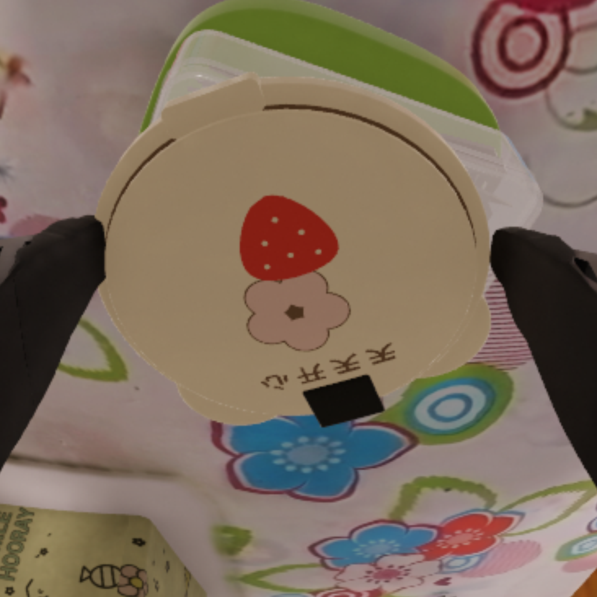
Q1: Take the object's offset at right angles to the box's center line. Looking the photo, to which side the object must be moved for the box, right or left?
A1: Right

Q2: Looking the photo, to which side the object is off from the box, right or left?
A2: Left

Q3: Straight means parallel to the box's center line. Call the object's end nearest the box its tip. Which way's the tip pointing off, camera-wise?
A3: Away from the camera.

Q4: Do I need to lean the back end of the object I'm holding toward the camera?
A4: No.
